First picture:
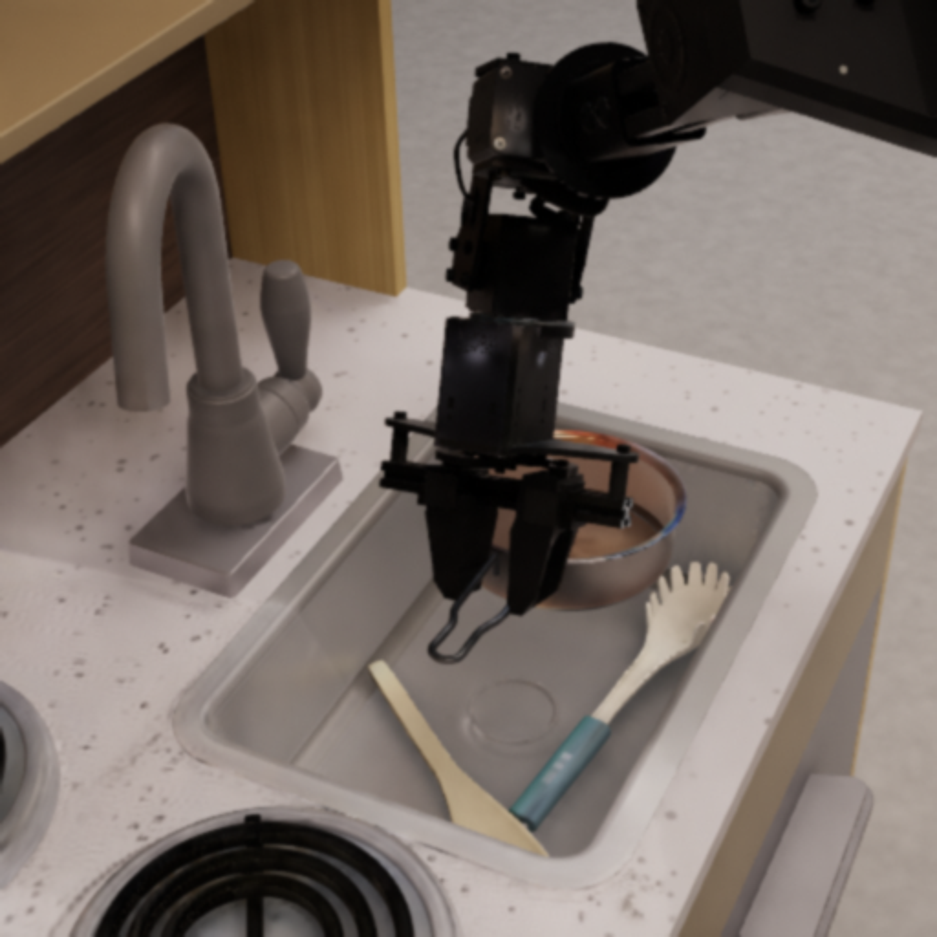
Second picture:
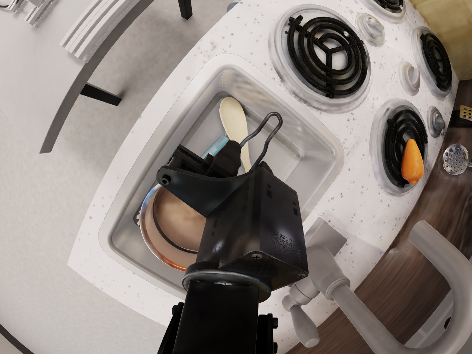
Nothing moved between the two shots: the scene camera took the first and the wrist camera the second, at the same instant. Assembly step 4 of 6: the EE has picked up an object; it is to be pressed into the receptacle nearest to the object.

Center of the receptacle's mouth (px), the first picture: [516, 592]
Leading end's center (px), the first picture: [563, 550]
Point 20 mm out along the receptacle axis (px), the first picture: [516, 554]
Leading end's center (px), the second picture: [197, 214]
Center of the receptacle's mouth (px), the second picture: [219, 203]
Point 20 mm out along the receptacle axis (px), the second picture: [220, 210]
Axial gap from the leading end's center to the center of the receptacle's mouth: 12.9 mm
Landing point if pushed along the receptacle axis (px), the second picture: [198, 210]
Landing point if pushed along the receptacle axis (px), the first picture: [563, 574]

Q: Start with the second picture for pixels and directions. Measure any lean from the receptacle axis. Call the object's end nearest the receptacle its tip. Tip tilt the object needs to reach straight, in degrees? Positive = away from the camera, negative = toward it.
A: +5°

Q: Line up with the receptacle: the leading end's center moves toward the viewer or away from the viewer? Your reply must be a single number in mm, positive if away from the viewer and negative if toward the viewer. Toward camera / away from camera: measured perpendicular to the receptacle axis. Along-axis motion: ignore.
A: -7.8

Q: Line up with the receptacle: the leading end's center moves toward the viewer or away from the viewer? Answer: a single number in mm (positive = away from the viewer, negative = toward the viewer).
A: -7.8

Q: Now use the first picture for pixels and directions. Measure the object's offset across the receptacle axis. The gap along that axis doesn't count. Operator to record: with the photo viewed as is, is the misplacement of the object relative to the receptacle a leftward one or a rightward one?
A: Rightward

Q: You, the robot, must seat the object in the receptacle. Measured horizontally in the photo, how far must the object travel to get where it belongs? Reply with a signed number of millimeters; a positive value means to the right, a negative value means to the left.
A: -19.5 mm
